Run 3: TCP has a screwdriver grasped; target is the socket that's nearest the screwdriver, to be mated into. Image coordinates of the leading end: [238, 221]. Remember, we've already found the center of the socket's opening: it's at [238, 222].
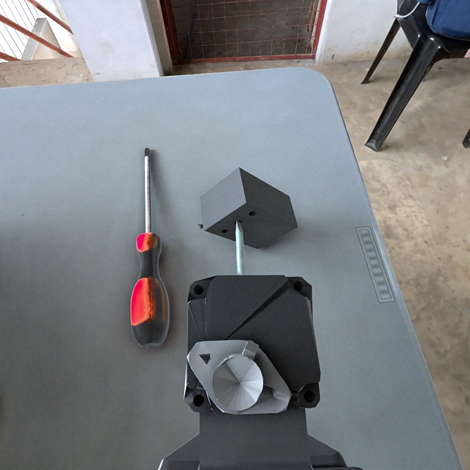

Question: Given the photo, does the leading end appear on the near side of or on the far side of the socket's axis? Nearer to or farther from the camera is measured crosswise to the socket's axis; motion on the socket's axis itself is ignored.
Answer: near side
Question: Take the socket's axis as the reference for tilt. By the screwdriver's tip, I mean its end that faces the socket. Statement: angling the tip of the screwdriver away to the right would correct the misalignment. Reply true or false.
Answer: false
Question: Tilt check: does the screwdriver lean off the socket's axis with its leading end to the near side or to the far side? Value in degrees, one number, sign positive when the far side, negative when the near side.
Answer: 11
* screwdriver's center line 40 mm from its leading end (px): [240, 263]
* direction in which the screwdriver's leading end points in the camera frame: [-0.03, -0.78, 0.62]
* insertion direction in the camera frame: [-0.15, -0.87, 0.47]
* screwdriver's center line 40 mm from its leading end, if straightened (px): [247, 267]
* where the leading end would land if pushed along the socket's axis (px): [238, 219]
